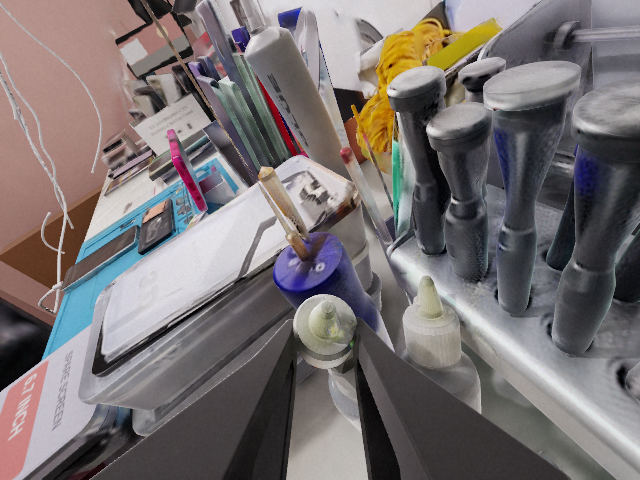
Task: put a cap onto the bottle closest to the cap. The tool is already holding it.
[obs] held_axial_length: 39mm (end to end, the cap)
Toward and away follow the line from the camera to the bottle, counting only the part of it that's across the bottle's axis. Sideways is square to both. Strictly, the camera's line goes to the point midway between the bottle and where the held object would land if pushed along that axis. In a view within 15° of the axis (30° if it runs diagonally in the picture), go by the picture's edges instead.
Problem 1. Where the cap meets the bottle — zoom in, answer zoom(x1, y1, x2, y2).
zoom(220, 260, 380, 420)
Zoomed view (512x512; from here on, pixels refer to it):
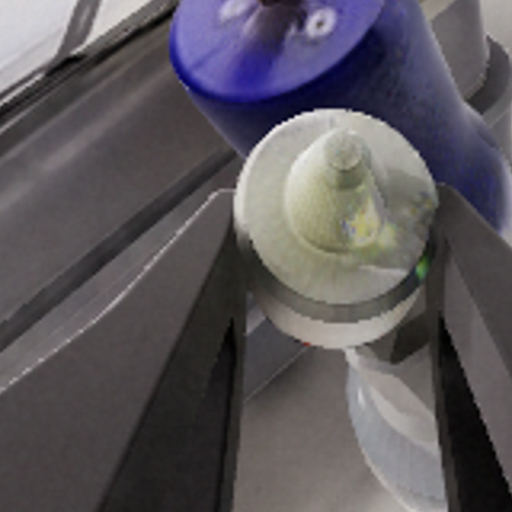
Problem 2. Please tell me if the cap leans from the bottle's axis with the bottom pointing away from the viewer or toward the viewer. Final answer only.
Away
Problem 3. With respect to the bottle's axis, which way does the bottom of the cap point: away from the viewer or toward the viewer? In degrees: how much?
25 degrees away
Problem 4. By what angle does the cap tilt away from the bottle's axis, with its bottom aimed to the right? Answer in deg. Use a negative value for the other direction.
-10
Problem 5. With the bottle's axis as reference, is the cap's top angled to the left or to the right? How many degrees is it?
10 degrees right
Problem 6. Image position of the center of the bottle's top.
(392, 307)
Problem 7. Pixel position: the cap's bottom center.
(331, 254)
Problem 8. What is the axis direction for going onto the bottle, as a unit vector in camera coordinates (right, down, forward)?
[0.40, 0.66, 0.63]
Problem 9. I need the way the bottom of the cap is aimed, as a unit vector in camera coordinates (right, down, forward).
[0.00, 0.54, 0.84]
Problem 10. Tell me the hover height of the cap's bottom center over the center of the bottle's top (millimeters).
16.0
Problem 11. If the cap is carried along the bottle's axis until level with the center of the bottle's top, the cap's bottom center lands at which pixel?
(377, 306)
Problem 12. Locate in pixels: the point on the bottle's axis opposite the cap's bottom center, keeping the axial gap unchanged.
(347, 254)
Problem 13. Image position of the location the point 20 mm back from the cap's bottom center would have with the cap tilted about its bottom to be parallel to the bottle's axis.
(261, 173)
